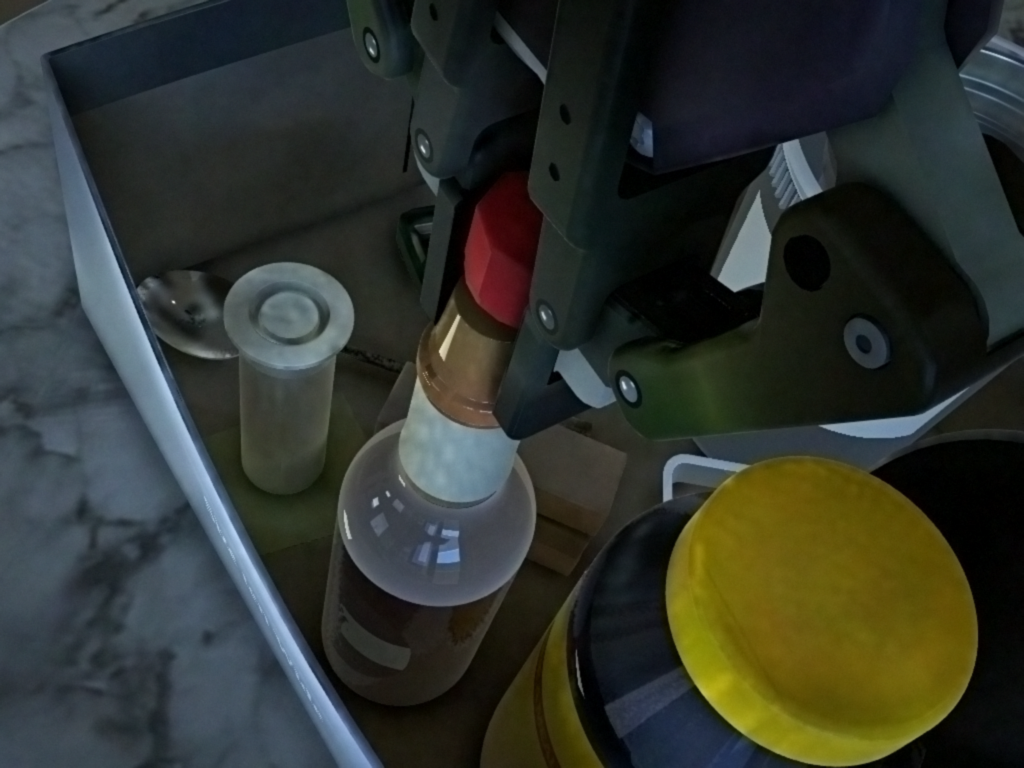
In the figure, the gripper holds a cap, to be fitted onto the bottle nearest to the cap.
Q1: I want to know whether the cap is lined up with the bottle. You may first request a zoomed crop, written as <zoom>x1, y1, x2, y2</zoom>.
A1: <zoom>390, 180, 600, 390</zoom>
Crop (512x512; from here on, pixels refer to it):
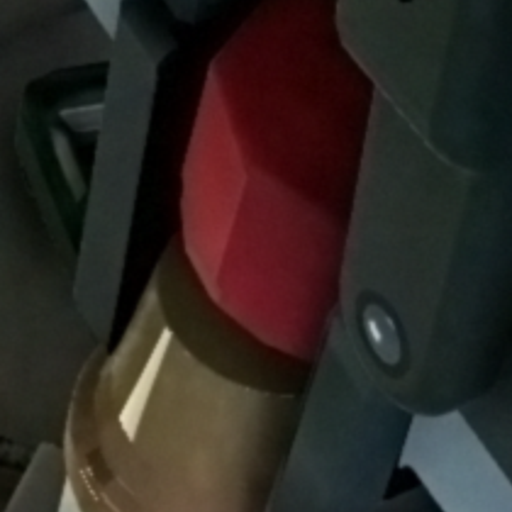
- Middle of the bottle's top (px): (278, 293)
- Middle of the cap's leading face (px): (343, 235)
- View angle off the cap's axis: 41°
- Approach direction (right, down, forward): [-0.19, 0.53, 0.83]
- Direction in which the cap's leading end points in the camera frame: [-0.21, 0.53, 0.82]
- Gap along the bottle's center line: 8.1 mm
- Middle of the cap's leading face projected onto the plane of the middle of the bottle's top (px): (320, 303)

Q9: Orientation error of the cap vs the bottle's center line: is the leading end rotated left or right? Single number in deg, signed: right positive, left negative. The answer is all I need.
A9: -1

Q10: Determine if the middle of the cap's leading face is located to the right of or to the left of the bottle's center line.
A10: Right

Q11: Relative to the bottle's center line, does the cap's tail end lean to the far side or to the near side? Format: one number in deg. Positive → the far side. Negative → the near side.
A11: +1
